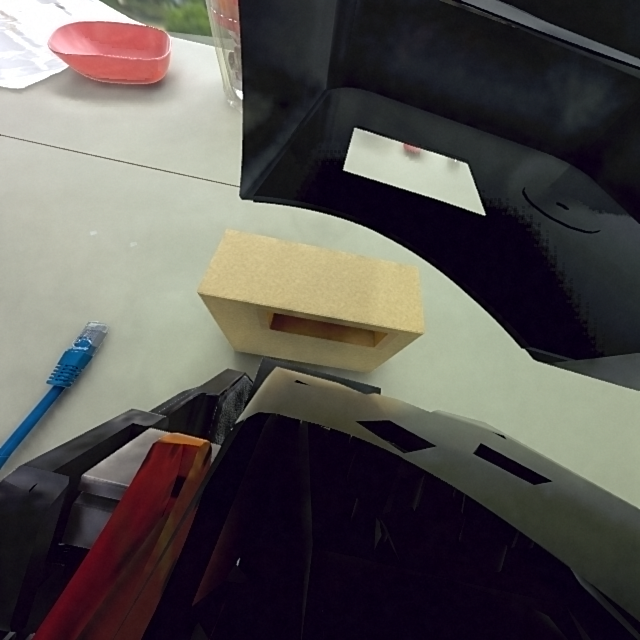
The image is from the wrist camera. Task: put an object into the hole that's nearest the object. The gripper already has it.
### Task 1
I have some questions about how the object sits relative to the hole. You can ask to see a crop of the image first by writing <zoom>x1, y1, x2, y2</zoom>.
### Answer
<zoom>220, 210, 450, 440</zoom>
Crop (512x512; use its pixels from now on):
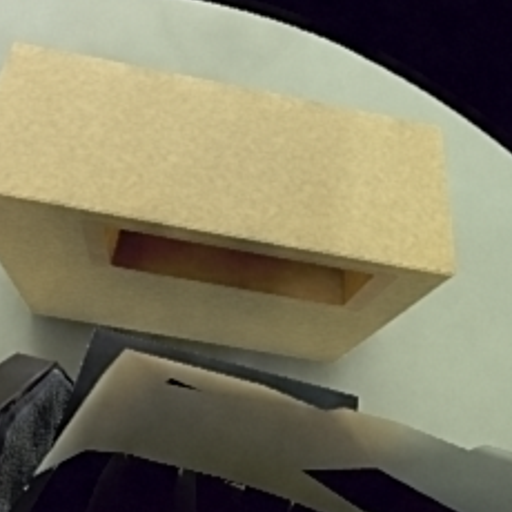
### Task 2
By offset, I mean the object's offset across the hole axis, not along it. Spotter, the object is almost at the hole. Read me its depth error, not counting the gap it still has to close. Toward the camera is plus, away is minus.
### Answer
-9.3 mm
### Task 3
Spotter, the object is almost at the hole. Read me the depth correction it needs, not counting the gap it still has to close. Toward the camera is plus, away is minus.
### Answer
+9.3 mm
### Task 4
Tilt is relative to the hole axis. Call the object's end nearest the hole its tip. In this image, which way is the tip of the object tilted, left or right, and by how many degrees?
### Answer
Right, 4 degrees
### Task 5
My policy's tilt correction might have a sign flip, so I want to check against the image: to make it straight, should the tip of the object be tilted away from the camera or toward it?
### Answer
The tip should be tilted toward the camera.
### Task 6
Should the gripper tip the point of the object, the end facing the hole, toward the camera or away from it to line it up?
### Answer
Toward the camera
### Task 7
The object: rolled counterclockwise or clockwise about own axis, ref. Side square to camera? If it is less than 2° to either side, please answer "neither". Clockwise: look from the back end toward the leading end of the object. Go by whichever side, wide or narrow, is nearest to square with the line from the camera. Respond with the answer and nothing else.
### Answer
clockwise
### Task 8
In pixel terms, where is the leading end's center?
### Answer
(220, 374)
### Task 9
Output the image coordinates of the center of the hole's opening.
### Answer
(234, 270)
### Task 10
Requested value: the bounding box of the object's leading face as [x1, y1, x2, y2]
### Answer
[94, 326, 360, 415]
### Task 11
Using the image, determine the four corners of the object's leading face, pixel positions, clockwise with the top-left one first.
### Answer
(94, 326), (360, 396), (327, 415), (97, 355)
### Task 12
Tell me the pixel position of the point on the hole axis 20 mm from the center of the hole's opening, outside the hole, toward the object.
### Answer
(223, 358)
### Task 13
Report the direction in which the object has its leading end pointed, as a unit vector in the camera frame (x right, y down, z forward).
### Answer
[0.20, -0.82, 0.54]
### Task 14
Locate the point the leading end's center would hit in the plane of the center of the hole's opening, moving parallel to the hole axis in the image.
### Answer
(232, 286)
